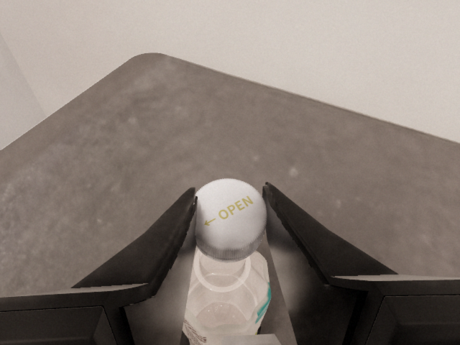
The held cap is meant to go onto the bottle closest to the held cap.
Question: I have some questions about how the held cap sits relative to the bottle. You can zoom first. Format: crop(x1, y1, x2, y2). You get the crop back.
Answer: crop(150, 130, 300, 280)
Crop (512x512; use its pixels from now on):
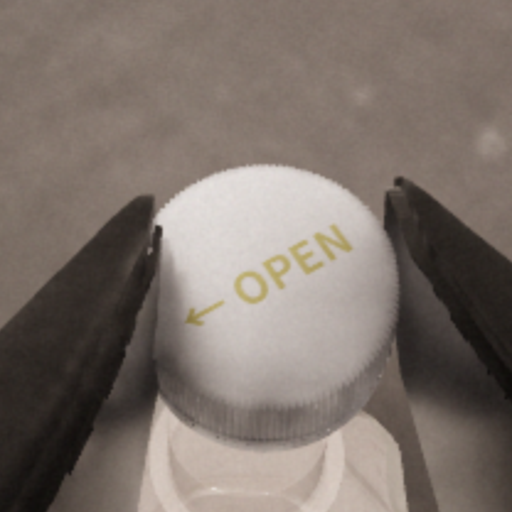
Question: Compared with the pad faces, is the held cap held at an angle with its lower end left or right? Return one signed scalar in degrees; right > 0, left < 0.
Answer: -0.5
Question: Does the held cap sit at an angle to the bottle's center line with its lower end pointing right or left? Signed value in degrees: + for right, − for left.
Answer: 0.8
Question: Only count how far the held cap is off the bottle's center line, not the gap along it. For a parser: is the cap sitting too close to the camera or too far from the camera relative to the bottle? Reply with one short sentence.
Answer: It is too close to the camera.
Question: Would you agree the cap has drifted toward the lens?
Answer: Yes
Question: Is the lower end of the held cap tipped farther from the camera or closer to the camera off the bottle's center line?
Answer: Farther
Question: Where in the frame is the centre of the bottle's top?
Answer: (248, 415)
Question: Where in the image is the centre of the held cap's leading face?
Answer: (265, 330)
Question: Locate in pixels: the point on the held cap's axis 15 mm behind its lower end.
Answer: (265, 276)
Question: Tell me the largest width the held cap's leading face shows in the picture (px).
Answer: 247 px
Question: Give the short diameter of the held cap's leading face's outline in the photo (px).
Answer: 230 px
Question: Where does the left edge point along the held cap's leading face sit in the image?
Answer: (141, 327)
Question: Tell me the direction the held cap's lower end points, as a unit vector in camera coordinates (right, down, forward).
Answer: [-0.01, 0.55, 0.84]
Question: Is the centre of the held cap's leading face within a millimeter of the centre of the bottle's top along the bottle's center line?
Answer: No
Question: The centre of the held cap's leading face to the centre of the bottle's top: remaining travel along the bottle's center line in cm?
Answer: 3.38 cm
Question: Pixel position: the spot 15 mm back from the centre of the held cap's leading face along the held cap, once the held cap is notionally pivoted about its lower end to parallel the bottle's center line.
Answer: (267, 263)
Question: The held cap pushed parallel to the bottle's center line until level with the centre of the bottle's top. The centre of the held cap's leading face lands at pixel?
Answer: (260, 443)
